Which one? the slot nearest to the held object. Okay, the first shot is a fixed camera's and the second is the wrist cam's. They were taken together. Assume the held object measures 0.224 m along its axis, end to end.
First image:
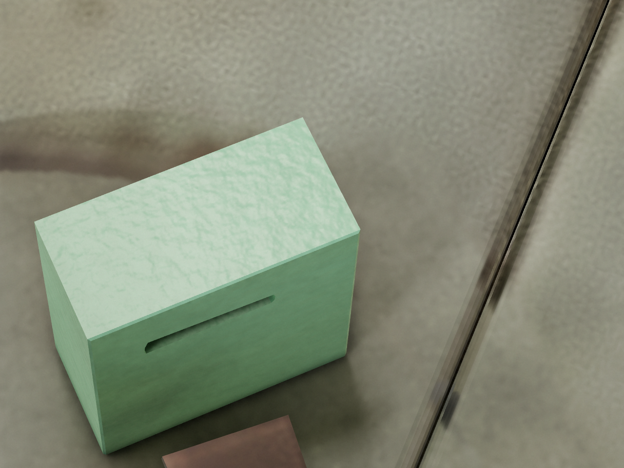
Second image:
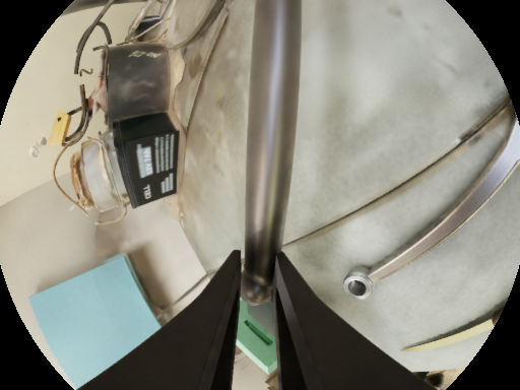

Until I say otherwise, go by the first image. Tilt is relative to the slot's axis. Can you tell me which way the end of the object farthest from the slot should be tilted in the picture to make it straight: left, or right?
Right
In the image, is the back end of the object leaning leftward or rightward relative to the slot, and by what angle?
Leftward, 5°
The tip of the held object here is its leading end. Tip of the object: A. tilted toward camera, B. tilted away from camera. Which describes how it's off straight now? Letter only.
A
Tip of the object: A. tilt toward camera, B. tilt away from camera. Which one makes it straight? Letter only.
B
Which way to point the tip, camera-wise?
Away from the camera.
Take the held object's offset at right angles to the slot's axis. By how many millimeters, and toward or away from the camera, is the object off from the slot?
1.2 mm toward the camera.
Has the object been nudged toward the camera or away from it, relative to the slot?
Toward it
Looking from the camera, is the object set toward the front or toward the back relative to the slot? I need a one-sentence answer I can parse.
It is set toward the front.
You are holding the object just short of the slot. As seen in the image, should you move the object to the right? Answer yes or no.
Yes
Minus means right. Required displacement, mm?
-8.1 mm
